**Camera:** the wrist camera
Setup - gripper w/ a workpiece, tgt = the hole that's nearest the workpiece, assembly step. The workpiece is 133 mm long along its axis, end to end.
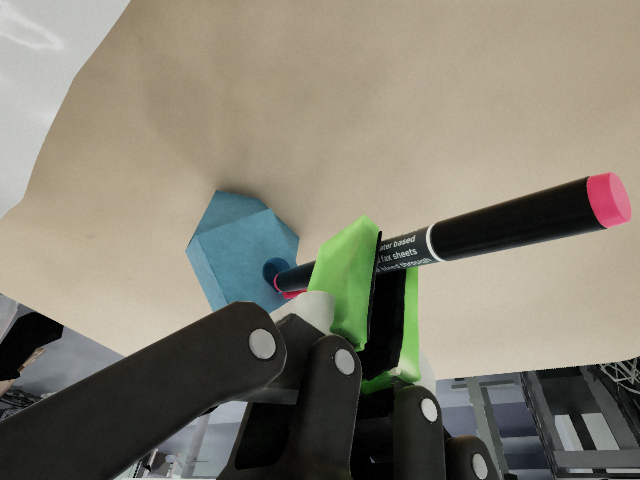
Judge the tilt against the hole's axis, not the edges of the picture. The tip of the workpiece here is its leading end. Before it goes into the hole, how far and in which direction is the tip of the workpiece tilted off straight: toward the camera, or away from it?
3° toward the camera
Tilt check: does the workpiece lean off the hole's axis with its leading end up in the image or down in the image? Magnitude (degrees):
Up, 1 degree
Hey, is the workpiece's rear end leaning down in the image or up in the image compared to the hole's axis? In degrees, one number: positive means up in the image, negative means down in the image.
-1
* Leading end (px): (283, 285)
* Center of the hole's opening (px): (278, 274)
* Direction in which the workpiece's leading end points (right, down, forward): [-0.53, 0.22, 0.82]
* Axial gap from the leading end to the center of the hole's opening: 2.3 mm
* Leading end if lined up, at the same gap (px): (280, 274)
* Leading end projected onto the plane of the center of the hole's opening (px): (281, 285)
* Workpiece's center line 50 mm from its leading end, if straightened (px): (335, 270)
